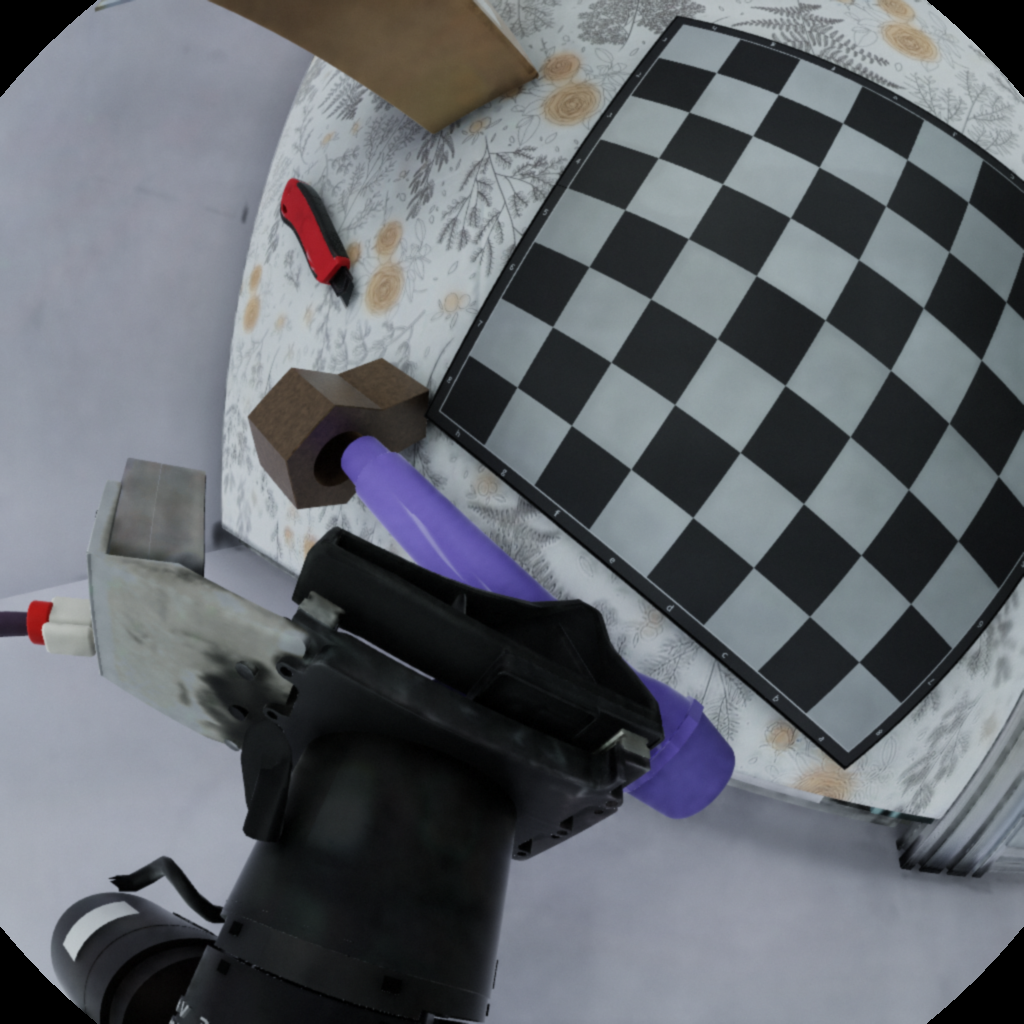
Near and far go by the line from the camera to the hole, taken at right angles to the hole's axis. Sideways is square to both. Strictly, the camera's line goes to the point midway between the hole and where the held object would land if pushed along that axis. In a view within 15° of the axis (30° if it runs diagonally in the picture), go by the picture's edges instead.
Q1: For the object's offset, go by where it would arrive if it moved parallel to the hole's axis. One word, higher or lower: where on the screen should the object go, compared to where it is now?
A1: lower
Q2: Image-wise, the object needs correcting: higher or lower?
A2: Lower
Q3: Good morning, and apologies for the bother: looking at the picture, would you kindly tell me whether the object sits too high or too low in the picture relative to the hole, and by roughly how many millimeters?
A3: Too high, by 9.0 mm
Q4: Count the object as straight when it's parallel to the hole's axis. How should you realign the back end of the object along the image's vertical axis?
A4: Tilt it up
